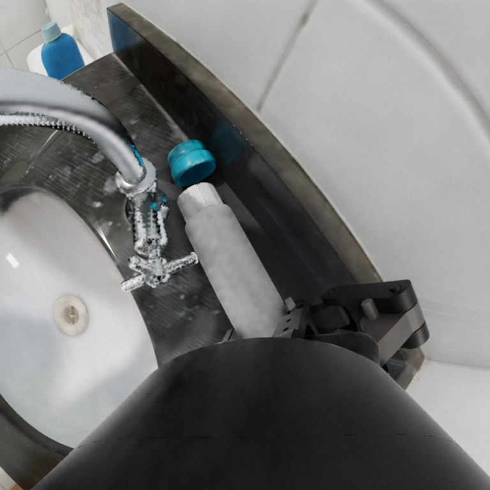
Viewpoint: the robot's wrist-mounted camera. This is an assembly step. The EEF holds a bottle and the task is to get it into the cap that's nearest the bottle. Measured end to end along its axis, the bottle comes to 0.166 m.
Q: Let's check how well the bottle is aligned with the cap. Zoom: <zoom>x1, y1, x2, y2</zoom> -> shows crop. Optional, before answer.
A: <zoom>110, 80, 330, 300</zoom>
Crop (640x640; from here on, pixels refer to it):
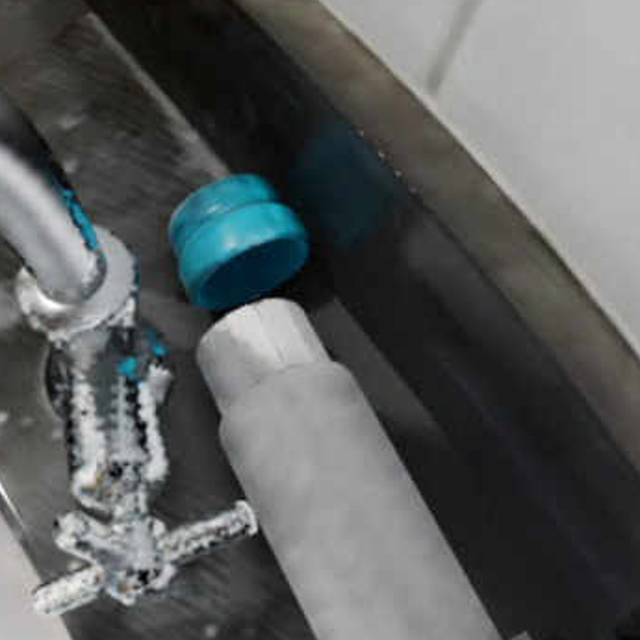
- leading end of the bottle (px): (250, 337)
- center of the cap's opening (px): (252, 273)
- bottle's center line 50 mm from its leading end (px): (327, 486)
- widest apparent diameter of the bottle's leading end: 116 px
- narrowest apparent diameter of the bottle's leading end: 57 px
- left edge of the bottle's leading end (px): (198, 365)
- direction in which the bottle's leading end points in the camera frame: [-0.47, -0.85, 0.25]

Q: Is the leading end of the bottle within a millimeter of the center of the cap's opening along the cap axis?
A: no
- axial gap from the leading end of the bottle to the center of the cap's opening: 17.0 mm
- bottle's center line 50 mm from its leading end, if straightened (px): (331, 491)
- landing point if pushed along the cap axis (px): (225, 288)

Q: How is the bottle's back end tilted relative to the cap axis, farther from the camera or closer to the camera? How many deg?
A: closer, 12°

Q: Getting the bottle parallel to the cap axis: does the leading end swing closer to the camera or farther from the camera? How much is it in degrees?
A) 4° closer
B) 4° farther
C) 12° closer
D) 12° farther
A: C

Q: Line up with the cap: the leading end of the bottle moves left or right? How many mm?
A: right, 9.2 mm

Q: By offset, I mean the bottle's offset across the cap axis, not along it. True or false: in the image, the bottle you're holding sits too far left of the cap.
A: True
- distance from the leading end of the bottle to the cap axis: 9.2 mm
